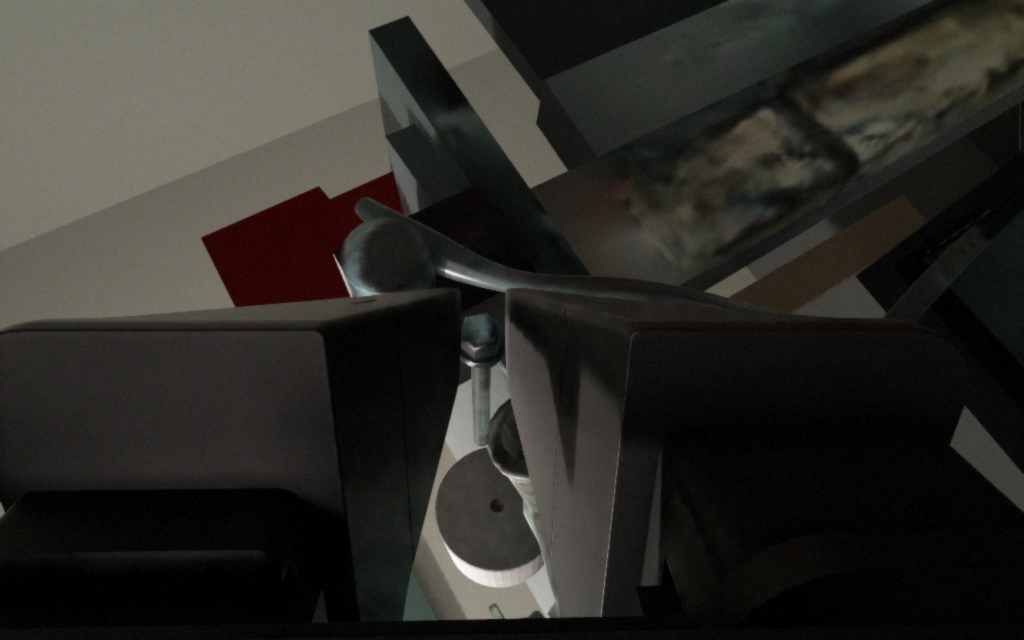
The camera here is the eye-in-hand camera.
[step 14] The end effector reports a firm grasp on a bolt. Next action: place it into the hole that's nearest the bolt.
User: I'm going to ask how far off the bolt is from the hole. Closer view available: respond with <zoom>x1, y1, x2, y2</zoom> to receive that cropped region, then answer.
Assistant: <zoom>410, 380, 580, 550</zoom>
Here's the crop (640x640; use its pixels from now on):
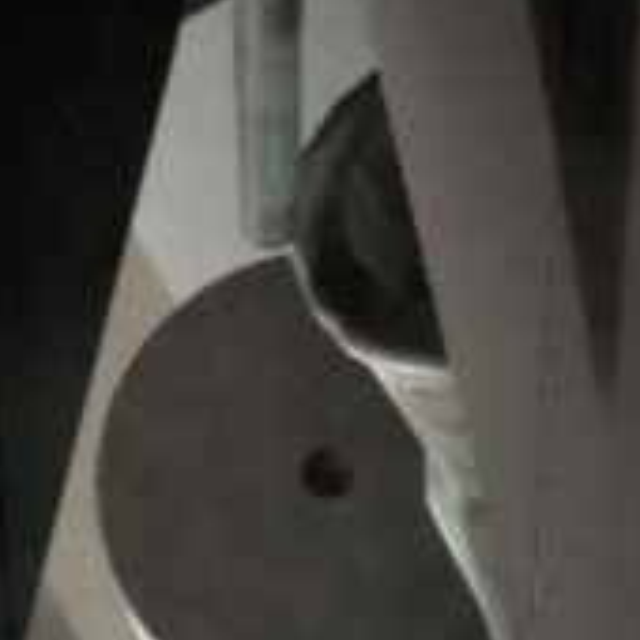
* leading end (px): (269, 224)
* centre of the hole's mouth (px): (327, 472)
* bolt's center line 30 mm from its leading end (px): (268, 54)
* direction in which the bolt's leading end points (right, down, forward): [-0.04, 0.52, 0.86]
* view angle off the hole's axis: 15°

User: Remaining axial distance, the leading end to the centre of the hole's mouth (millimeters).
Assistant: Unclear from nearly end-on: about 67 to 93 mm. A look from the side would help.
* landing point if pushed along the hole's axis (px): (310, 475)
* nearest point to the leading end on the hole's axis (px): (293, 220)

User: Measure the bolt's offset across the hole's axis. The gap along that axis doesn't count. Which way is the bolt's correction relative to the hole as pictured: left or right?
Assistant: Right

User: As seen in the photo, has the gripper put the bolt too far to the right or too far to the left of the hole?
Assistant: It has put it too far to the left.

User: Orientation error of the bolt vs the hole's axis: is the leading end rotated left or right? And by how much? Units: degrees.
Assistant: left, 3°

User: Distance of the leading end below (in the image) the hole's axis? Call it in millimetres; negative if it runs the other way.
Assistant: 0.3

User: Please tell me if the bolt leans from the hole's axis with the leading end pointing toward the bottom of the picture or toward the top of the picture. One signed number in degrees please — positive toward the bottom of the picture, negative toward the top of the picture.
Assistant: 0
